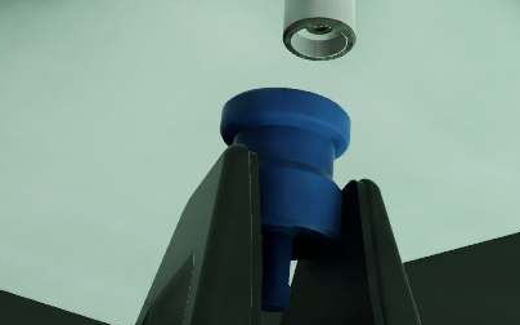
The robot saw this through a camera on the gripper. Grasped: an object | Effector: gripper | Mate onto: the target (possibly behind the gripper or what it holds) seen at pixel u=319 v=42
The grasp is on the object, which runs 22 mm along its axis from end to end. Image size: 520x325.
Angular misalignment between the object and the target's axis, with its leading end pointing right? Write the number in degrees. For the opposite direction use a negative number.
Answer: 3
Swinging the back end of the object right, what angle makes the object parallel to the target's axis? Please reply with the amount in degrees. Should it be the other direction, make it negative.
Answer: 3
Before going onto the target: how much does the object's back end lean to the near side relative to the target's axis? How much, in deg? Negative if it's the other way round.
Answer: -4
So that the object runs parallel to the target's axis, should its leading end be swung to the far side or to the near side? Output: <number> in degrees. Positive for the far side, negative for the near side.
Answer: 4
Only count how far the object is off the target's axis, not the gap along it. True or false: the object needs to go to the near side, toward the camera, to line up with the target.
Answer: True
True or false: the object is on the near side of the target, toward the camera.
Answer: False
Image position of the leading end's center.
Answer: [287, 114]
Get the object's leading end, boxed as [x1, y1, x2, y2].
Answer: [222, 84, 351, 141]
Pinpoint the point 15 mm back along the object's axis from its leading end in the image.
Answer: [276, 242]
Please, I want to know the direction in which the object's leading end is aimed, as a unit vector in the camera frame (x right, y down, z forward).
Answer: [0.04, -0.91, 0.42]
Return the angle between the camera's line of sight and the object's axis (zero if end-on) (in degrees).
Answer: 65
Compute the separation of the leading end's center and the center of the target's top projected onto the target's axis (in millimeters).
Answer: 8
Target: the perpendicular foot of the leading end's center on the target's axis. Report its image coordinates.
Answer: [318, 103]
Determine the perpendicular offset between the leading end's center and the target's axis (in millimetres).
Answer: 4
